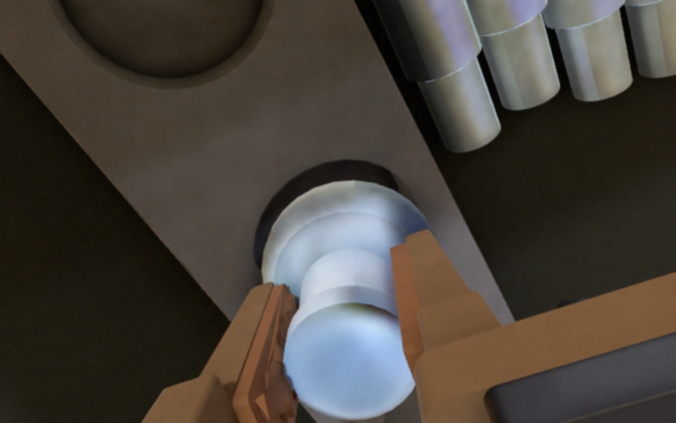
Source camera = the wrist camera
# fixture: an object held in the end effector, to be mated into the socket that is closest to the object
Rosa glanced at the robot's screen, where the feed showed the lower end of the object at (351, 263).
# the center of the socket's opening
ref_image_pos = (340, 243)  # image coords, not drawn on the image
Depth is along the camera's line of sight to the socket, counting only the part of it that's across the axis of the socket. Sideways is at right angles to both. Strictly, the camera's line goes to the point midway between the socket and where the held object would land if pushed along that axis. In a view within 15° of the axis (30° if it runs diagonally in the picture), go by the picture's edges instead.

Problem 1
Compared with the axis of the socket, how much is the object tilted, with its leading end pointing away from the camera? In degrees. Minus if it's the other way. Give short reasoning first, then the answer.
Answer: Leading end at (351, 263)
30 mm back along its center line: (351, 351)
If it were straight, that would be at (413, 356)
The difference has a component of 31.9 px closer to the camera
At about 5.22 px/mm, that's 31.9 / 5.22 = 6.1 mm
Its back end leans asin(6.1 / 30) = 12° that way, so its leading end points farther from the camera
=> 12
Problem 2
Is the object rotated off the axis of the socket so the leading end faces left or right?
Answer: right
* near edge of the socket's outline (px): (295, 176)
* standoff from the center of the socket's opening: 8.3 mm
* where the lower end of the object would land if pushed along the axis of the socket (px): (338, 245)
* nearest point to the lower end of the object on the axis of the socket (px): (353, 261)
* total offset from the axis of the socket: 0.5 mm
